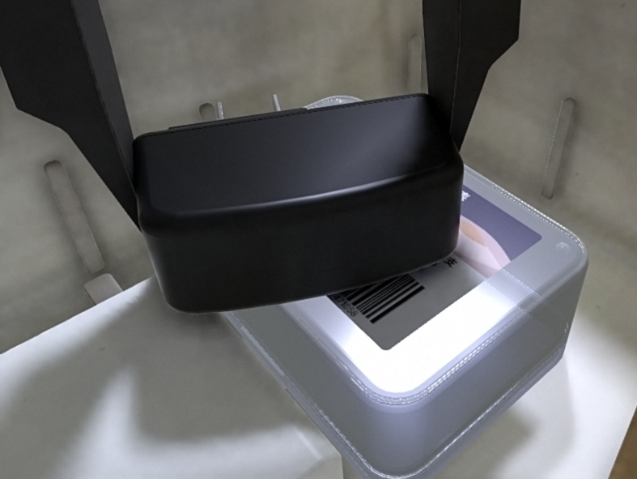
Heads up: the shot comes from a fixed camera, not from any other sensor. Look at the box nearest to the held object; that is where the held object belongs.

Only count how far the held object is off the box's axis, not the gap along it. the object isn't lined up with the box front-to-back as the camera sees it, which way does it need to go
back, away from the camera
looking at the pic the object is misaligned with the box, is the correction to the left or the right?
to the right
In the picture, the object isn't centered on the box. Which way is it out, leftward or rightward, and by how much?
Leftward, 11 mm
